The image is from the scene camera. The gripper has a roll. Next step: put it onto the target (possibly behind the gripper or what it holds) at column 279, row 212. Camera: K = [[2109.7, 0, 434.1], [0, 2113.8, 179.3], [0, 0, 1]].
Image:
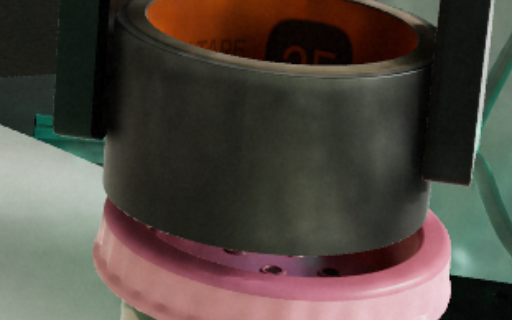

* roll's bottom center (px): (265, 195)
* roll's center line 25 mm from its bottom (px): (282, 26)
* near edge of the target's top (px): (271, 281)
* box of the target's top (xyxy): [105, 150, 450, 283]
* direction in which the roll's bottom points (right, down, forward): [-0.12, 0.93, 0.34]
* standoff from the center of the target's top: 2.7 mm
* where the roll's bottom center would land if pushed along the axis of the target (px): (263, 212)
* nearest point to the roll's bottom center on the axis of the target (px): (281, 195)

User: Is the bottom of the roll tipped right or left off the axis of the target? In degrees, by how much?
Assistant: right, 1°

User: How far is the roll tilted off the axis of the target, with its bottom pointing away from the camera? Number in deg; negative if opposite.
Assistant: -1

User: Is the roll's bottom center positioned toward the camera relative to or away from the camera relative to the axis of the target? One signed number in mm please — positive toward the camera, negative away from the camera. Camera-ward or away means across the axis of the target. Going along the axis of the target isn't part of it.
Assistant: 0.9

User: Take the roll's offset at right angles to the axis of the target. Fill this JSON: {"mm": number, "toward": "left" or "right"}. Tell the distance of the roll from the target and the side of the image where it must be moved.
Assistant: {"mm": 2.2, "toward": "right"}

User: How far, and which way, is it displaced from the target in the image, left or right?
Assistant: 2.2 mm left
